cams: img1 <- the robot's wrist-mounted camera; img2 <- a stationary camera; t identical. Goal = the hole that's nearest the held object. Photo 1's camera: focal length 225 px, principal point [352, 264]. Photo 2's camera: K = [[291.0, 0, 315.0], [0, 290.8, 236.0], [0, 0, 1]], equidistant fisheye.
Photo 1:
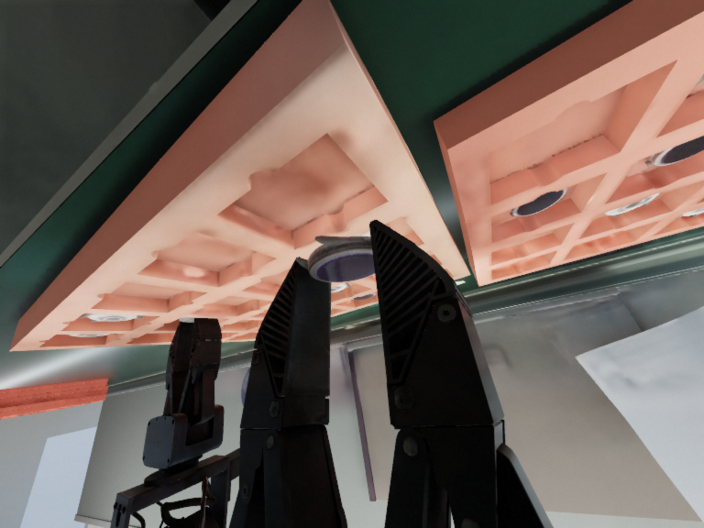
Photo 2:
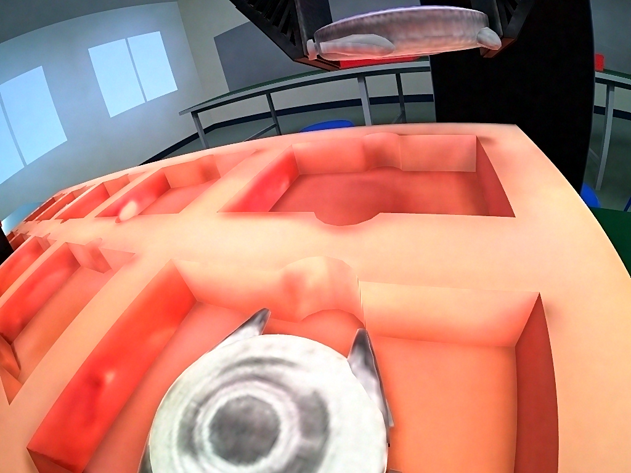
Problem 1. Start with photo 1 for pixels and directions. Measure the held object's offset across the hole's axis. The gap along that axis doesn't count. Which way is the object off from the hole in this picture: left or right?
right
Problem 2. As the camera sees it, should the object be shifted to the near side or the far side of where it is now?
the far side
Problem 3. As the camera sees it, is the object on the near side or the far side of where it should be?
the near side
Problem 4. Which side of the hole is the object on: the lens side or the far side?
the lens side
